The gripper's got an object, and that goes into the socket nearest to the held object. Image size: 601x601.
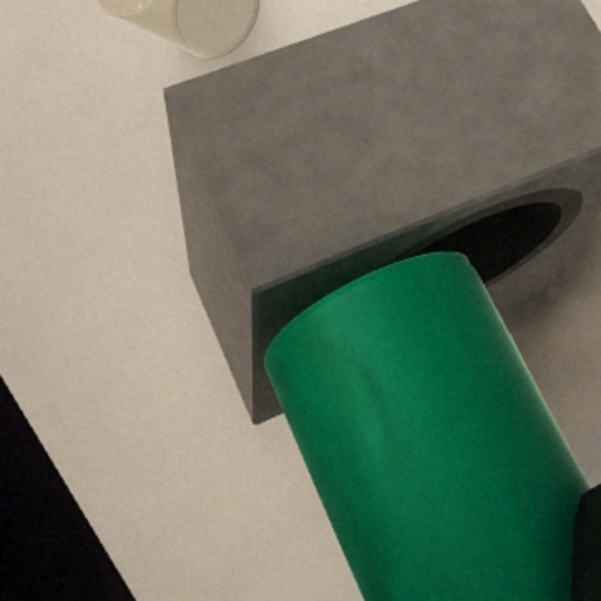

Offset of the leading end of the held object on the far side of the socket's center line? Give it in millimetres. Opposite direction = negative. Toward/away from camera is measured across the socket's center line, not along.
-22.8

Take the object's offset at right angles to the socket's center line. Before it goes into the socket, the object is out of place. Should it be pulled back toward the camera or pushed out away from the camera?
Pushed out

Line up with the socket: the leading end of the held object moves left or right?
Right

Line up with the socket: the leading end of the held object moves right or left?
Right

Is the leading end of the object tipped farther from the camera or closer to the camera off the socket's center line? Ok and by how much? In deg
Farther, 1 degree
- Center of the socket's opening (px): [459, 266]
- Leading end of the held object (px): [367, 309]
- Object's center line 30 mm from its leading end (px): [469, 521]
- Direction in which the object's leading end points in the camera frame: [-0.44, -0.81, 0.39]
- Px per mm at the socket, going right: 6.5

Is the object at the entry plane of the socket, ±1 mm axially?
No
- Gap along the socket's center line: 5.5 mm
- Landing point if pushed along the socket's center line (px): [350, 274]
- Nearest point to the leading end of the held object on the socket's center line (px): [475, 297]
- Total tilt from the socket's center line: 1 degree
